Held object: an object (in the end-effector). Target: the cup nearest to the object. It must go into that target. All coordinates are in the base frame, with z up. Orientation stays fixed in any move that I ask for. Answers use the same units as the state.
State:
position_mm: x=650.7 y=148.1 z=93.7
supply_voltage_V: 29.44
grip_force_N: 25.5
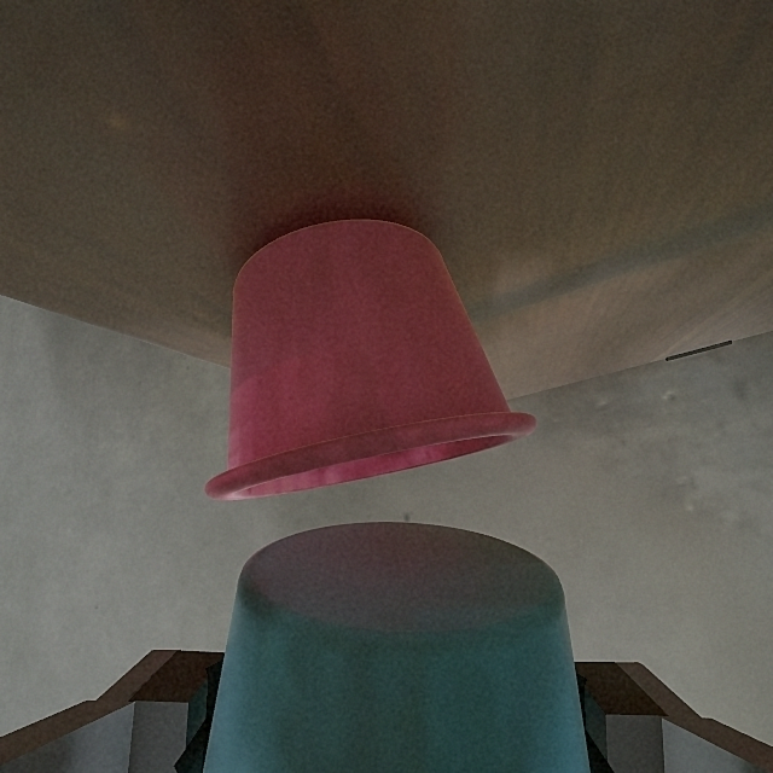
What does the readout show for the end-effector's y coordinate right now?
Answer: 148.1
